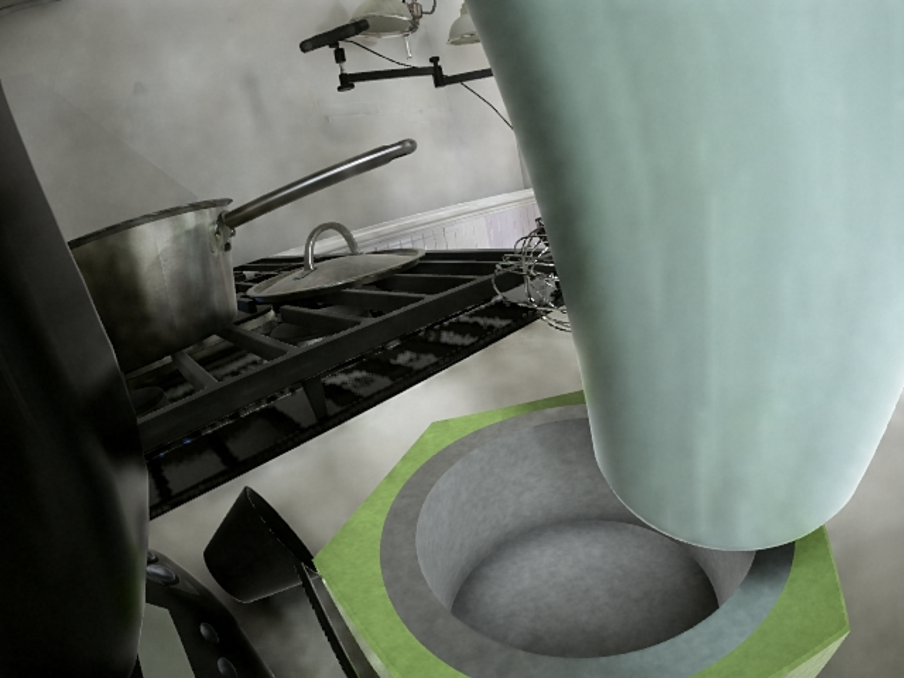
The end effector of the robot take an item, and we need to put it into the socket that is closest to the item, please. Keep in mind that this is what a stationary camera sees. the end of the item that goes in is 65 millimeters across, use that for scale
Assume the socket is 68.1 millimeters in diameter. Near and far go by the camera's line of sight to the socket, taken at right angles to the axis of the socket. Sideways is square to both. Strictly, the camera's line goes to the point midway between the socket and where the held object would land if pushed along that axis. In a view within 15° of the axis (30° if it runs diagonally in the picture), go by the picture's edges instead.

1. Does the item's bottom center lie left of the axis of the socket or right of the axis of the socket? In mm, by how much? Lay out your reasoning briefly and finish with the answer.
Bottom at [728, 447], socket at [587, 505]
Gap along the axis ≈ 5.3 mm
Pushed straight in, it lands at [725, 467]
Its miss has a component of 133.8 px right
Scale that way ≈ 4.75 px/mm
Offset = 133.8 / 4.75 = 28.2 mm
So: 28.2 mm right

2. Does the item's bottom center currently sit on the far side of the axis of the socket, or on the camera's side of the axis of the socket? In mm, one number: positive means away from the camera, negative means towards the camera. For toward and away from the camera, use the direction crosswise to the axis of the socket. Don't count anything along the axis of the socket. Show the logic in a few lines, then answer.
Bottom at [728, 447], socket at [587, 505]
Gap along the axis ≈ 5.3 mm
Pushed straight in, it lands at [725, 467]
Its miss has a component of 46.6 px away from the camera
Scale that way ≈ 3.12 px/mm
Offset = 46.6 / 3.12 = 14.9 mm
So: +14.9

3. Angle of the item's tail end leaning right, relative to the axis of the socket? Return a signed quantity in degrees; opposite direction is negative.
0

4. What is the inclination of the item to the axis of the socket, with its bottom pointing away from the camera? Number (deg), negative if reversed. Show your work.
If it were straight, the item would be seen about 56° from end-on
It's seen about 51° from end-on
Its tail end leans 56 - 51 = 5° towards the camera, so its bottom points away from the camera
So: +5
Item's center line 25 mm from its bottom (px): [742, 338]
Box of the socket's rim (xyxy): [415, 417, 758, 657]
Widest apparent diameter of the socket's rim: 344 px
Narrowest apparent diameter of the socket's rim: 240 px
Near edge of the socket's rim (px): [533, 653]
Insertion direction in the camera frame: [0.17, 0.93, 0.33]
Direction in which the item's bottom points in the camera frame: [0.20, 0.90, 0.39]
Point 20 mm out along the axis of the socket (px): [585, 420]
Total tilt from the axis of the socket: 5°
